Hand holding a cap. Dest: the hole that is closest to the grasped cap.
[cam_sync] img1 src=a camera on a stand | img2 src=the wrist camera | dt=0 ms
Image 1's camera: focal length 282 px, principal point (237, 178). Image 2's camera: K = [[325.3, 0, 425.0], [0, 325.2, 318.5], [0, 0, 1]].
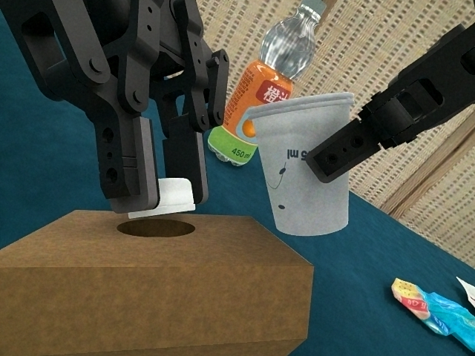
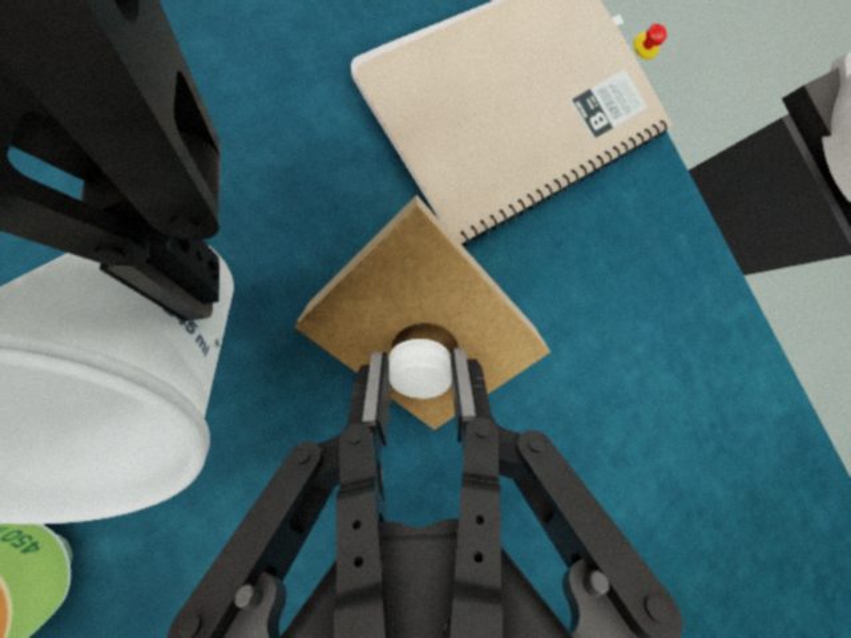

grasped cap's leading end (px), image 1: (163, 215)
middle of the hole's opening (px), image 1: (157, 227)
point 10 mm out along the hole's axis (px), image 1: (158, 206)
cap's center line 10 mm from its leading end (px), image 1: (160, 194)
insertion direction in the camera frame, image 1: [-0.08, 1.00, 0.06]
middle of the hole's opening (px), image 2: (424, 352)
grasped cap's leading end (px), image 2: (419, 357)
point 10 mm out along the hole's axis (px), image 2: (425, 364)
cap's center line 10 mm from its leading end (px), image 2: (419, 374)
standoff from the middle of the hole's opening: 5 mm
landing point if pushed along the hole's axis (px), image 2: (419, 351)
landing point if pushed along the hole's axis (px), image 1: (162, 226)

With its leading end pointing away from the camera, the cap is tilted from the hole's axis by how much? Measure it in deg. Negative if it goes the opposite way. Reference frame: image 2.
-15

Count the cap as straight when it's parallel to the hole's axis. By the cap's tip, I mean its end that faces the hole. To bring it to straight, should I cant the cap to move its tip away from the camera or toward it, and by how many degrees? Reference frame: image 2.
Tip away from the camera, 15°

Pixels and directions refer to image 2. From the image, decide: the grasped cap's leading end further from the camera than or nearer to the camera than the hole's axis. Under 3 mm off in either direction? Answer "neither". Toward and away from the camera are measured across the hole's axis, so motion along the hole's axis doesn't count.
neither

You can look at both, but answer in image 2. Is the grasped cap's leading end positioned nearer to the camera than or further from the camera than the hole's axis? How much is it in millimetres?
1 mm nearer

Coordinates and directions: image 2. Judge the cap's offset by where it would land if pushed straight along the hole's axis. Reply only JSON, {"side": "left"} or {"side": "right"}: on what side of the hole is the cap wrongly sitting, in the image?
{"side": "left"}
